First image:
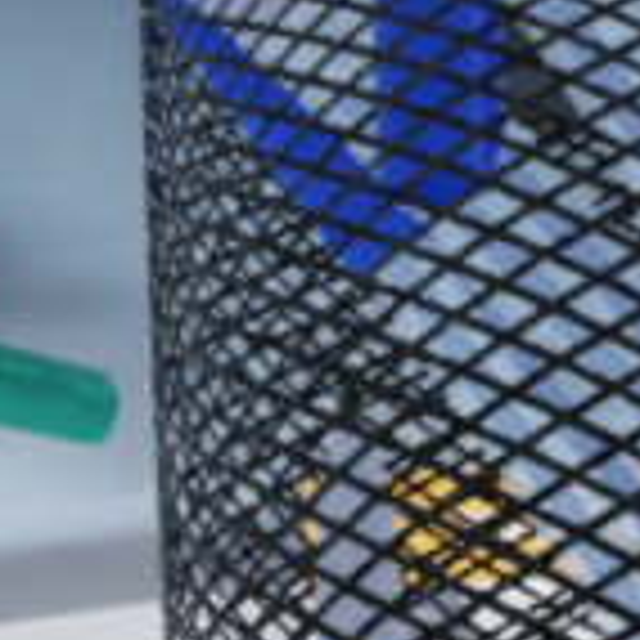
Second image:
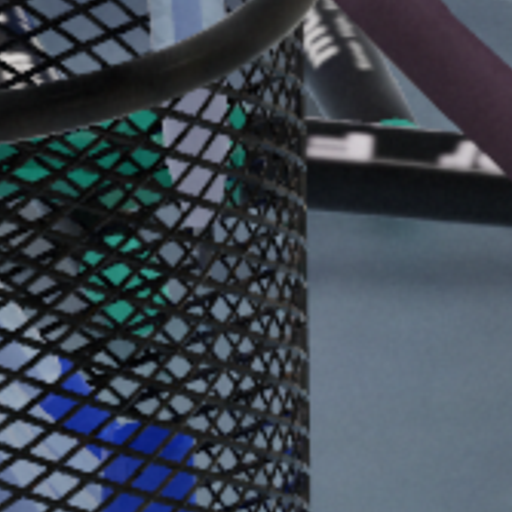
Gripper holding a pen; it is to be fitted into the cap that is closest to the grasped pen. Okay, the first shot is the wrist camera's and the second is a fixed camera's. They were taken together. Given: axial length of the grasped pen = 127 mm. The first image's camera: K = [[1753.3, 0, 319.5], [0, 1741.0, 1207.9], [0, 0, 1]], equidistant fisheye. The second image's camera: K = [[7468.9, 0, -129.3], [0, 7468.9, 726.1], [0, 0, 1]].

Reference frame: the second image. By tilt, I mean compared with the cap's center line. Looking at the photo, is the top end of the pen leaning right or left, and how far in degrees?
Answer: Left, 2°

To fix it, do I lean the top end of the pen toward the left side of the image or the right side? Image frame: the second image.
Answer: Right side

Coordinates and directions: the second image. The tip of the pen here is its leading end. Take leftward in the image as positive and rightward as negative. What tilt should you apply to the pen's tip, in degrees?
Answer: 2°

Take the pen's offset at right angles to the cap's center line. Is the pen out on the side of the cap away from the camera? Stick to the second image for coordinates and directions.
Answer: Yes

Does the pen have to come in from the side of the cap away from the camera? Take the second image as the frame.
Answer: Yes

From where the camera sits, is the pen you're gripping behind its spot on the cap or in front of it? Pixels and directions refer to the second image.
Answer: Behind

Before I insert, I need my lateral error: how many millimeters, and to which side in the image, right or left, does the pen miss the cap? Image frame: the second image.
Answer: 7 mm, right

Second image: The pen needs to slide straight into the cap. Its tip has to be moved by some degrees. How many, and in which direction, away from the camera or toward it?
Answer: 2 degrees, away from the camera.

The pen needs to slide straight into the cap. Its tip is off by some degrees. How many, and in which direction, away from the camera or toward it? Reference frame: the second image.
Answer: 2 degrees, toward the camera.
